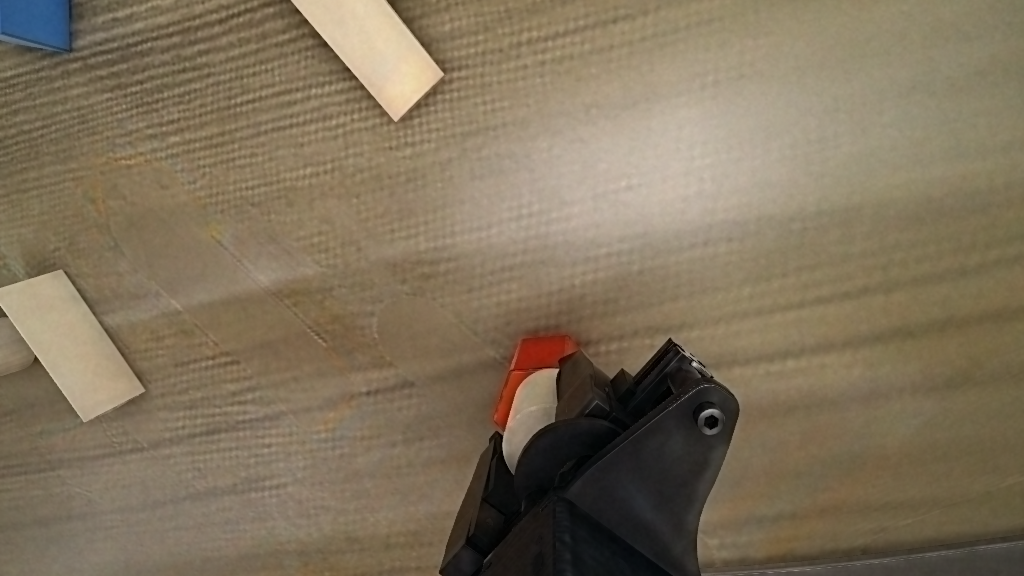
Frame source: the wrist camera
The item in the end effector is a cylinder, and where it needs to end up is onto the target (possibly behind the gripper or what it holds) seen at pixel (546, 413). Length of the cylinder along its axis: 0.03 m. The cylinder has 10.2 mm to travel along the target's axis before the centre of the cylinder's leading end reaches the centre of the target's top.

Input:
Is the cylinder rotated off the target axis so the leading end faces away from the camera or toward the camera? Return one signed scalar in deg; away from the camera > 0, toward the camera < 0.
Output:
0
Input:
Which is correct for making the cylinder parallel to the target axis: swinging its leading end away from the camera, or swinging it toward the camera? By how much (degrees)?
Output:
0 deg
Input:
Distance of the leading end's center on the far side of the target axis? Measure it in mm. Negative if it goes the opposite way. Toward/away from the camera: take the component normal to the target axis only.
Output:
-8.1
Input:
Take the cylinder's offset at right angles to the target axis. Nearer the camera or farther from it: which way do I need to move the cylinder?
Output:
Farther from it.
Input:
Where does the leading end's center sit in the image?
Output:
(554, 406)
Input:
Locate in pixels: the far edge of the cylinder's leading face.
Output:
(550, 444)
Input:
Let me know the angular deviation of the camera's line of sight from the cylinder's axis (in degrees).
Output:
25
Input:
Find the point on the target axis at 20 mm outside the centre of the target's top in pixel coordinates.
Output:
(543, 440)
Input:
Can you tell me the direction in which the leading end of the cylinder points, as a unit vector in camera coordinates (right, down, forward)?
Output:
[0.12, -0.20, 0.97]
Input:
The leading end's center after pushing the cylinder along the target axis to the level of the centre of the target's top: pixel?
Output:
(555, 395)
